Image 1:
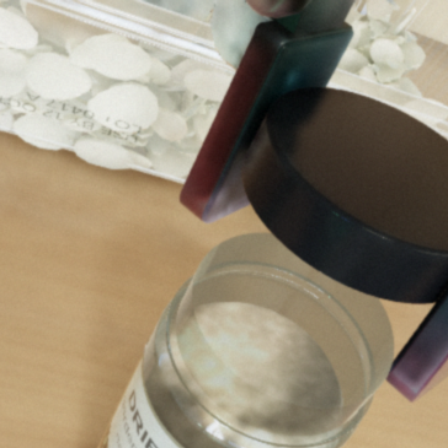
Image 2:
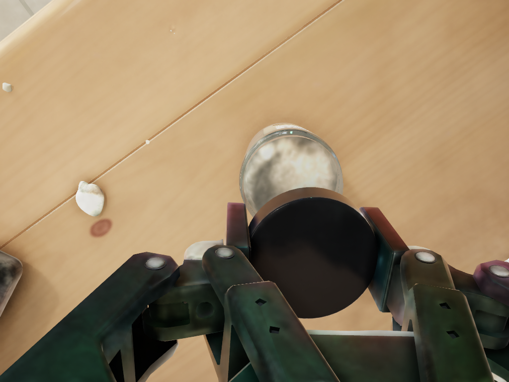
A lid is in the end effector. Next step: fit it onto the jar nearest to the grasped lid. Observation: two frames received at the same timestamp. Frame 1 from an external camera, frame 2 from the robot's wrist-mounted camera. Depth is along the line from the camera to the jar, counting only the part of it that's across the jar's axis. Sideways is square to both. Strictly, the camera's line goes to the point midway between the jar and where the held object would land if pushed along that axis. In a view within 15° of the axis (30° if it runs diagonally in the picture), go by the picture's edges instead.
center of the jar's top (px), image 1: (296, 315)
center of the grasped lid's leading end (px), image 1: (358, 214)
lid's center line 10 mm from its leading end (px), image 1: (387, 167)
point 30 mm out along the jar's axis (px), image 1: (381, 186)
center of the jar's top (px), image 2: (292, 187)
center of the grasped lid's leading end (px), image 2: (307, 247)
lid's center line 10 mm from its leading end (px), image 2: (312, 260)
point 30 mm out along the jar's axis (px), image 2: (299, 205)
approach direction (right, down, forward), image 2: [0.01, -0.18, 0.98]
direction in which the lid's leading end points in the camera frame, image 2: [-0.05, -0.31, 0.95]
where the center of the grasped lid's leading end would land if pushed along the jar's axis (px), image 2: (304, 239)
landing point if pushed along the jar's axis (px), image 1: (336, 247)
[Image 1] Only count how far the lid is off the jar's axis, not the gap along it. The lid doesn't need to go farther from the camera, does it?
No, it doesn't.
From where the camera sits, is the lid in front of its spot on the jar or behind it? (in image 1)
behind
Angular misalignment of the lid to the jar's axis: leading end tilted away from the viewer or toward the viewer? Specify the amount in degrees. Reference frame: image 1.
8.1° toward
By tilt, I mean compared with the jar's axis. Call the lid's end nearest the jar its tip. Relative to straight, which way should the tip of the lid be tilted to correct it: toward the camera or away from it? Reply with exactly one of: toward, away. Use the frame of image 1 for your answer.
away
